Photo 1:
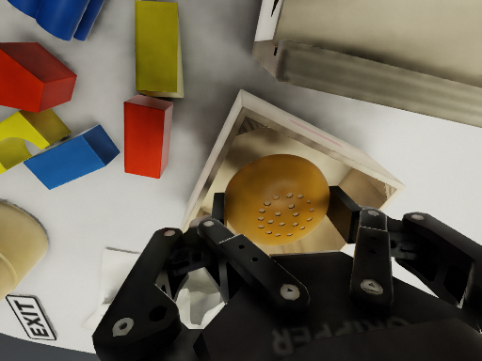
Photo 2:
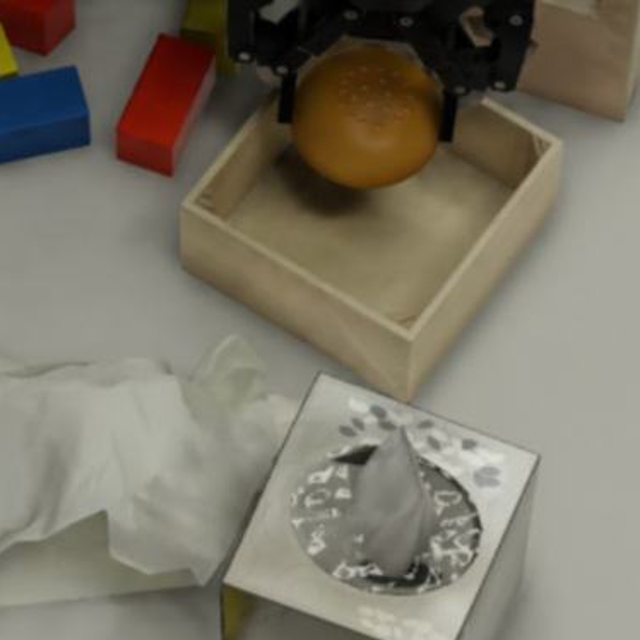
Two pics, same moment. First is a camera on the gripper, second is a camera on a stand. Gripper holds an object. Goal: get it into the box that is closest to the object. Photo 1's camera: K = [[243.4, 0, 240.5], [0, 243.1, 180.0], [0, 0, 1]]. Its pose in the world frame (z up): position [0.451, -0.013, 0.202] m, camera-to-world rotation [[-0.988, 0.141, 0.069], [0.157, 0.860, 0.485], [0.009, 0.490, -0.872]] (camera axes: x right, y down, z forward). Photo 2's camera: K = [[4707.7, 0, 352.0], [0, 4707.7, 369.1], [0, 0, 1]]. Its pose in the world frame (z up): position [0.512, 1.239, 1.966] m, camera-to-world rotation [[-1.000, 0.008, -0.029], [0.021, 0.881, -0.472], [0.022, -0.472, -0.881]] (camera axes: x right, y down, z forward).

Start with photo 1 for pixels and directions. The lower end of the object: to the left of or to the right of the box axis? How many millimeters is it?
left, 0.9 mm
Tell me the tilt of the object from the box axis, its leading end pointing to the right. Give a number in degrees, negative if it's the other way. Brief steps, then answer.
Leading end at (275, 200)
20 mm back along its center line: (281, 219)
If it were straight, that would be at (279, 218)
The difference has a component of 1.2 px to the right
At about 1.61 px/mm, that's 1.2 / 1.61 = 0.7 mm
Its tail end leans asin(0.7 / 20) = 2° that way, so its leading end points to the left
Final answer: -2
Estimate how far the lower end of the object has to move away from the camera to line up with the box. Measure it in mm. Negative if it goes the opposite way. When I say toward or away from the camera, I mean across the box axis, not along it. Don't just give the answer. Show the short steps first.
Photo 1: leading end at (275, 200), box at (281, 220)
Photo 2: leading end at (365, 120), box at (374, 173)
Let g be the gap along the axis, d the offset away from photo 1's camera, and s the offset to the right in photo 1
s ≈ -0.9 mm
In photo 1 it looks -14.2 mm out along the axis: 0.64 g + 0.77 d = -14.2
In photo 2 it looks 24.7 mm out along the axis: 0.51 g - 0.85 d + 0.15 s = 24.7
Solving: g = 7.5 mm, d = -24.7 mm
Final answer: 24.7
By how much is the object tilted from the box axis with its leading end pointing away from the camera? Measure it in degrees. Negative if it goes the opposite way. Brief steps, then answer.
If it were straight, the object would be seen about 35° from end-on
It's seen about 39° from end-on
Its tail end leans 39 - 35 = 4° further from the camera, so its leading end points nearer to the camera
Final answer: -4
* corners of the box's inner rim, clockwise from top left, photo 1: (246, 116), (396, 189), (304, 288), (181, 247)
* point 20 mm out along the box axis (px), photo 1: (285, 238)
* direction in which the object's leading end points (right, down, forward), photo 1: [-0.06, -0.53, 0.84]
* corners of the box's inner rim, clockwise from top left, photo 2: (339, 22), (550, 145), (410, 329), (195, 201)
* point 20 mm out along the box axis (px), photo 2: (375, 151)
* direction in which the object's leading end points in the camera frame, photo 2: [-0.06, 0.42, 0.90]
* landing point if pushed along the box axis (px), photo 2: (365, 128)
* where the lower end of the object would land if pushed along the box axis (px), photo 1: (274, 194)
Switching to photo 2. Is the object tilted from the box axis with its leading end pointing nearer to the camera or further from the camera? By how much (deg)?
further, 3 degrees
